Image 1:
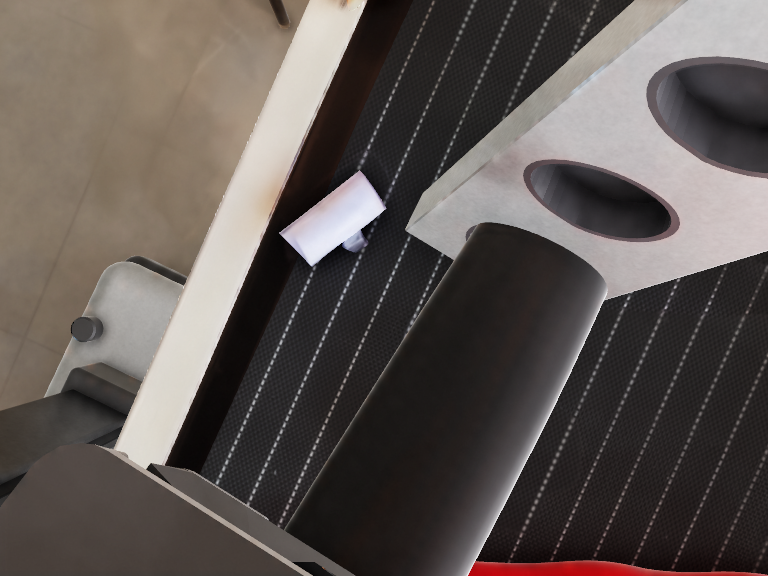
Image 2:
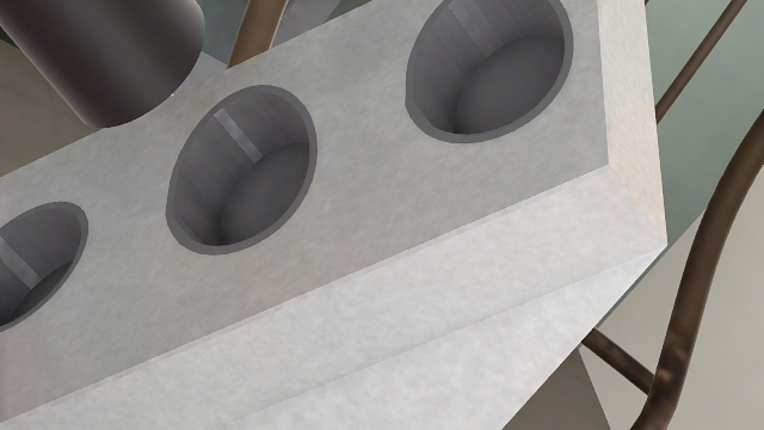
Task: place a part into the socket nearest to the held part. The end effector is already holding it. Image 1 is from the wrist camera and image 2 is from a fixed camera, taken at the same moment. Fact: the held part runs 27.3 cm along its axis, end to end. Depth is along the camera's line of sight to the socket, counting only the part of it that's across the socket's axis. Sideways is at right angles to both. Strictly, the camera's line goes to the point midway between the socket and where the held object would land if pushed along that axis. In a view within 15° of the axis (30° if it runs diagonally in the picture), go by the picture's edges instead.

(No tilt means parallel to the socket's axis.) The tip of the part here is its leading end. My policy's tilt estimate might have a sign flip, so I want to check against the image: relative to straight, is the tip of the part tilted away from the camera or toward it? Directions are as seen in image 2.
The tip is tilted toward the camera.
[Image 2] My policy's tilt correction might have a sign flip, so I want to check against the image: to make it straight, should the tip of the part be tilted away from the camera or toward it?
The tip should be tilted away from the camera.
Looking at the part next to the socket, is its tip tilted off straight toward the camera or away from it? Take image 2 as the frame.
Its tip is tilted off toward the camera.
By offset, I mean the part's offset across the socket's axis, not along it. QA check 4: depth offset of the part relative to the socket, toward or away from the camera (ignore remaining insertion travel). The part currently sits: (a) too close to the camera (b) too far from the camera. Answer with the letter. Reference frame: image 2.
b
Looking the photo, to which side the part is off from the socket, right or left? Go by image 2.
Left
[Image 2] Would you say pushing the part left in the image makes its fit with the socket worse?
Yes
